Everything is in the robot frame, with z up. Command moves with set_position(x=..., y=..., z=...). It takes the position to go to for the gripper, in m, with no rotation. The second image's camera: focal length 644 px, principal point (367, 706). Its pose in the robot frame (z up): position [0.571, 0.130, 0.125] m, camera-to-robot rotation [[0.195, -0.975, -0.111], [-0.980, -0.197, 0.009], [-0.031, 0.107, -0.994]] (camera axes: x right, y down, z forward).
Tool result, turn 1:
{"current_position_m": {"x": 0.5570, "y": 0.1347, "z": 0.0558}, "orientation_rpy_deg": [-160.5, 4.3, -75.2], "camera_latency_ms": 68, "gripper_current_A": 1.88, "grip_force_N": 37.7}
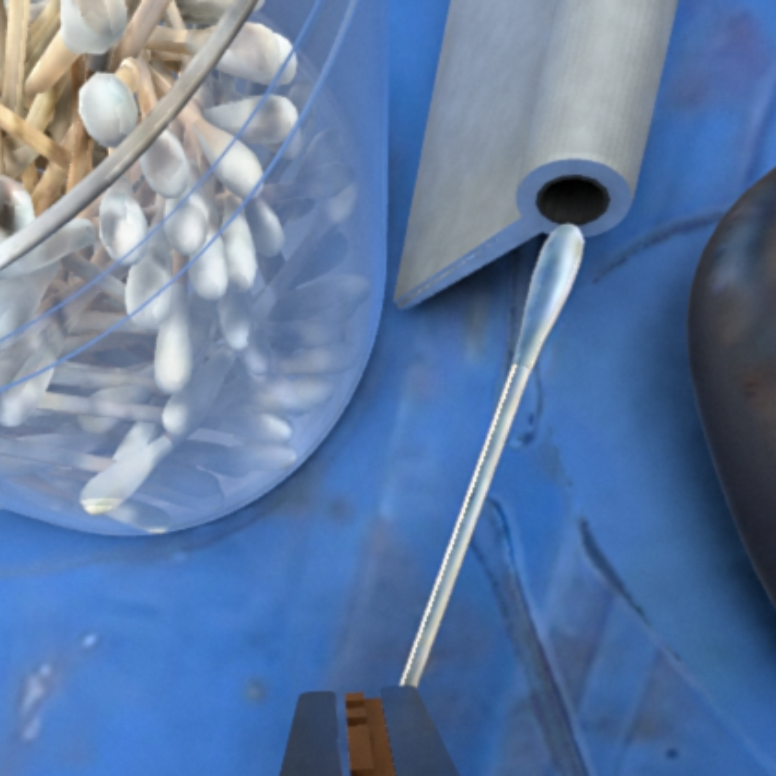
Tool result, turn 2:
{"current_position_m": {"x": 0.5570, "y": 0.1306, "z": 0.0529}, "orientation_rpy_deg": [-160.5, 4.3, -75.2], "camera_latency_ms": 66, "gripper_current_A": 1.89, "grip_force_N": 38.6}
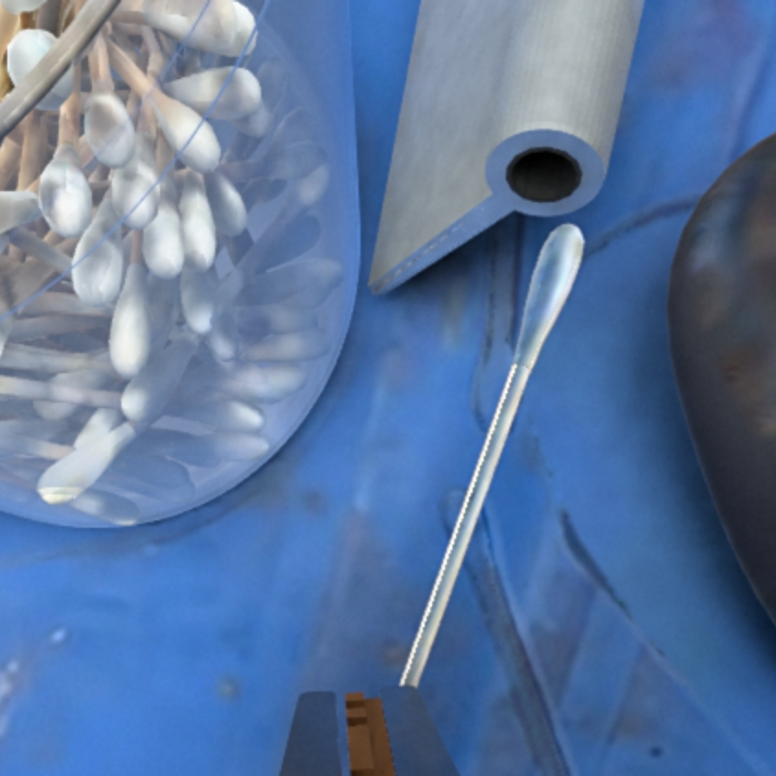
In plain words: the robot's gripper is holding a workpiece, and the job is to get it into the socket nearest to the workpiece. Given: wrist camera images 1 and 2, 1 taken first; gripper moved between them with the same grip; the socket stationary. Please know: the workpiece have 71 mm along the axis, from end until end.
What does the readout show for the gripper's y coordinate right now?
0.1306 m
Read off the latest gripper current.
1.89 A
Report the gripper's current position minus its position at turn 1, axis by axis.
{"x": 0.0000, "y": -0.0041, "z": -0.0029}
